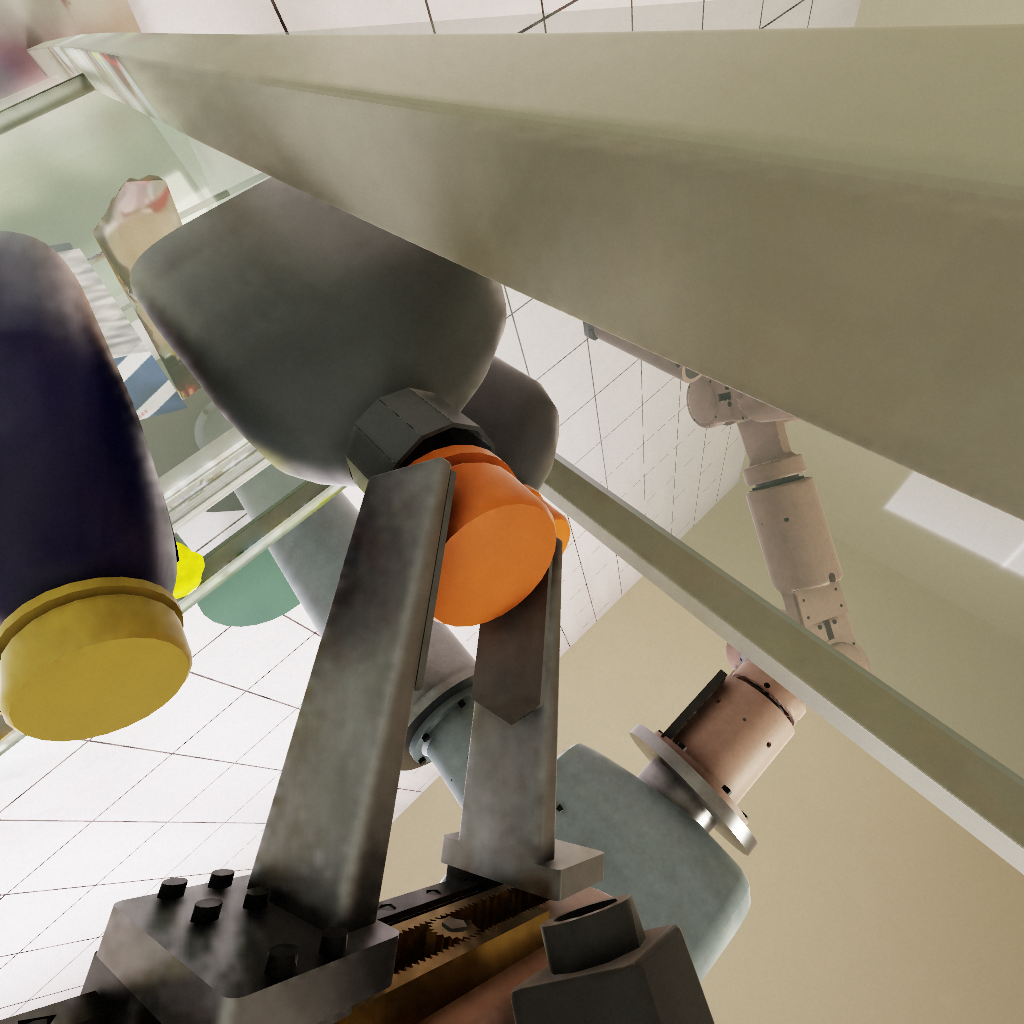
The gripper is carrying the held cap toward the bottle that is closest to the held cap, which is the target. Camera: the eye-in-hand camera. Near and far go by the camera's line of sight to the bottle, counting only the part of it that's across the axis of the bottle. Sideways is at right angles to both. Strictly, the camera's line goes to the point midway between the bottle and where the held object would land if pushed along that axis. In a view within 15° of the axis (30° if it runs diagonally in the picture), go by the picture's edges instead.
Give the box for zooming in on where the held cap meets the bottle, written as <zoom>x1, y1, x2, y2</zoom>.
<zoom>340, 400, 580, 640</zoom>
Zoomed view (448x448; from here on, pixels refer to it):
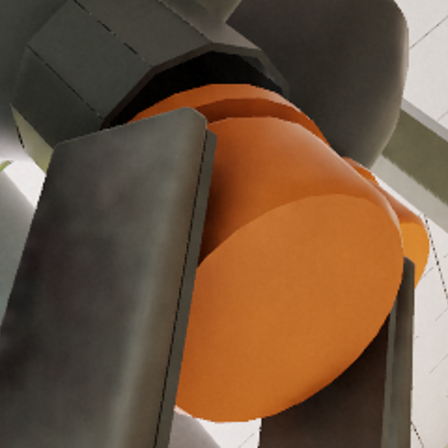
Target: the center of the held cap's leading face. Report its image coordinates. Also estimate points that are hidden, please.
(202, 211)
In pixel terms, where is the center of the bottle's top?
(194, 155)
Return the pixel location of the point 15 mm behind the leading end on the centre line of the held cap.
(245, 262)
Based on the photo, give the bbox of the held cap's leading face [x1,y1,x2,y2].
[64, 83, 320, 323]
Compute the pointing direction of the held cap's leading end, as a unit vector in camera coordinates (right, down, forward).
[-0.53, -0.52, 0.67]
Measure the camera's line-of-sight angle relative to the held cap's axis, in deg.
43°
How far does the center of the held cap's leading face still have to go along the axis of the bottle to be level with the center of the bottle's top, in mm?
5.2 mm
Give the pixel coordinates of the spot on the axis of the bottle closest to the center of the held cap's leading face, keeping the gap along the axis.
(213, 172)
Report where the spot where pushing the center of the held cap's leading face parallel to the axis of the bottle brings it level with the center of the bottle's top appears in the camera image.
(184, 194)
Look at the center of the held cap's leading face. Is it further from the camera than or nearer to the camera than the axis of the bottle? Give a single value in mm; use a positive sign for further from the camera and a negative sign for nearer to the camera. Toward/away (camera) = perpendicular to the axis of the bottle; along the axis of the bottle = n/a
4.8
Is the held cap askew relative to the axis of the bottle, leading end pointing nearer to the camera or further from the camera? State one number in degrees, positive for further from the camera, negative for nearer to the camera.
8
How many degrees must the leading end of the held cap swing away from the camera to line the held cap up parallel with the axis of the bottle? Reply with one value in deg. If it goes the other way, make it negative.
-8
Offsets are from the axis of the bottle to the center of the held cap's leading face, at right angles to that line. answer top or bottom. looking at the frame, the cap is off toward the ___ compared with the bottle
bottom
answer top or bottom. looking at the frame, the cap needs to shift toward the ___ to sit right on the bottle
top
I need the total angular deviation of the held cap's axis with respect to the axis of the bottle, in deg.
9°
